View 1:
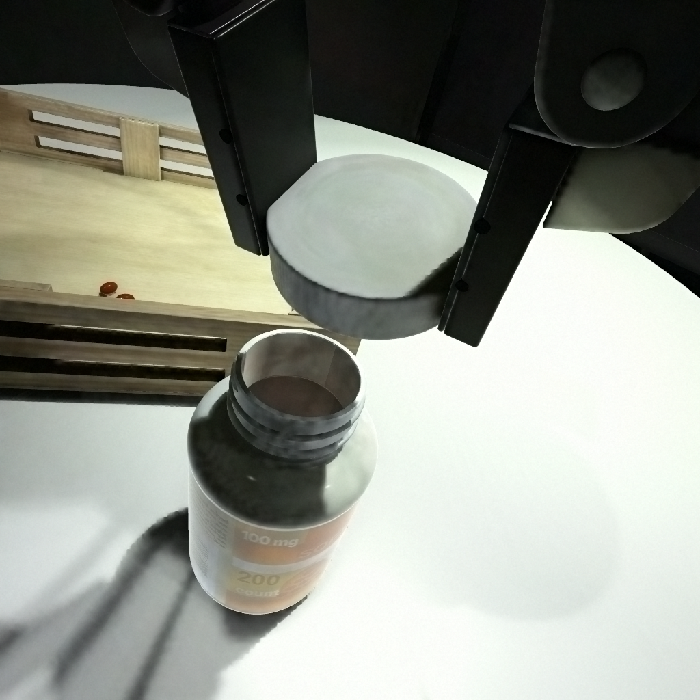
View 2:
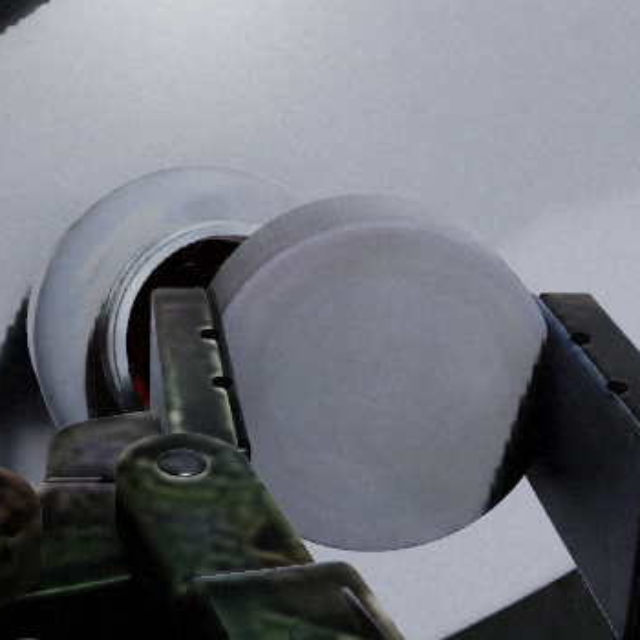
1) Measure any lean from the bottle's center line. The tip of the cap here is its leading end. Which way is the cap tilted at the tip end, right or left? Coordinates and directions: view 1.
Right
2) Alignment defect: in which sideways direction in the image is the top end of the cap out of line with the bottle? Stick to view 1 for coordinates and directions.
Left
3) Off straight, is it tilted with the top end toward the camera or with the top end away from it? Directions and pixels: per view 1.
Top toward
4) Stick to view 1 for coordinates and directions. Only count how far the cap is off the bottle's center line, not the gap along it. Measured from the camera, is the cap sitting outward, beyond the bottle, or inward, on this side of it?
Inward
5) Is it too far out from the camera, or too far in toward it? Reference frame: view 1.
Too far in toward the camera, 2.7 mm.
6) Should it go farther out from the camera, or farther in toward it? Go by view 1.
Farther out from the camera, 2.7 mm.
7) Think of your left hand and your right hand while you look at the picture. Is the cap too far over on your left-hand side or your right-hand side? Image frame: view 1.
It's too far over on the right-hand side.
